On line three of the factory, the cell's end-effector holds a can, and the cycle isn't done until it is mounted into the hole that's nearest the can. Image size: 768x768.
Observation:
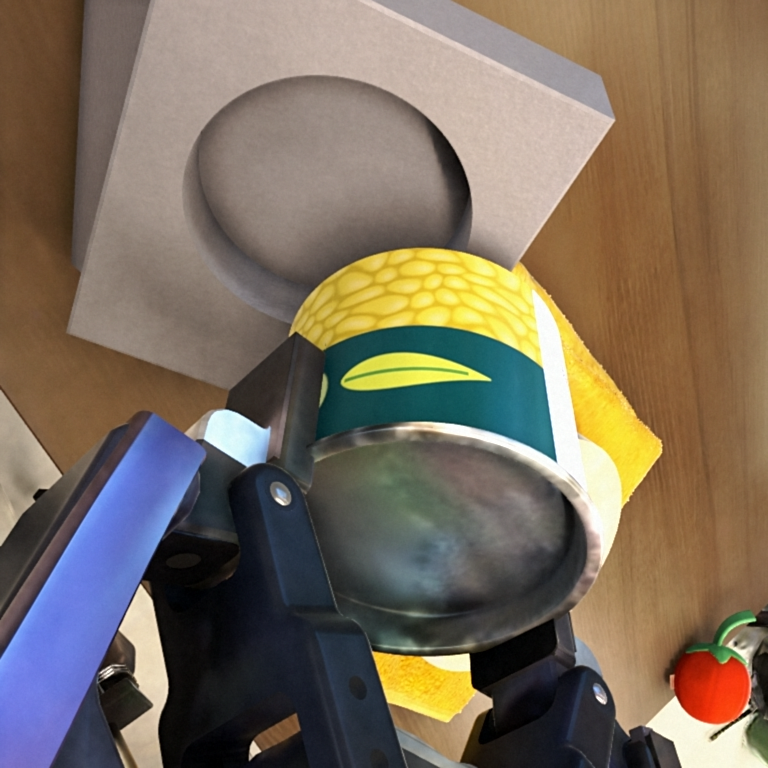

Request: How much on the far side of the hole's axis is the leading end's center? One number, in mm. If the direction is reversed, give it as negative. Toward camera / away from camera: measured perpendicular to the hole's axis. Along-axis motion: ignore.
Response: 28.1
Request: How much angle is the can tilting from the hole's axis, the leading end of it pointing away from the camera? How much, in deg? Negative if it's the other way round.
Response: 1
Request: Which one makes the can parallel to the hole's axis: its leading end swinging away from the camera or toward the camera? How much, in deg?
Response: 1 degree toward
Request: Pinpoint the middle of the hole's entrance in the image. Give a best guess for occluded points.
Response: (327, 217)
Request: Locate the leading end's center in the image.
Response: (423, 363)
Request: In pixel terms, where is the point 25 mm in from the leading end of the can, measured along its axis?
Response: (421, 439)
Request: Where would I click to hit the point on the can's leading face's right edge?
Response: (557, 376)
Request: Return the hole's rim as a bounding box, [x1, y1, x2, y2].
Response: [182, 75, 472, 330]
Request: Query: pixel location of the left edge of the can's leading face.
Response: (287, 349)
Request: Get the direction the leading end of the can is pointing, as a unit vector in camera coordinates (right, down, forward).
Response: [0.05, -0.66, 0.75]
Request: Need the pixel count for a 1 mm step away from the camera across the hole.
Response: 3.9
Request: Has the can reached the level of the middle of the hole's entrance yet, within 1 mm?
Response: No
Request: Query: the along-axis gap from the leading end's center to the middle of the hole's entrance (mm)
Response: 13.0
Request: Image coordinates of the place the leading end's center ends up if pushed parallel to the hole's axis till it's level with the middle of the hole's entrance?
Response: (424, 328)
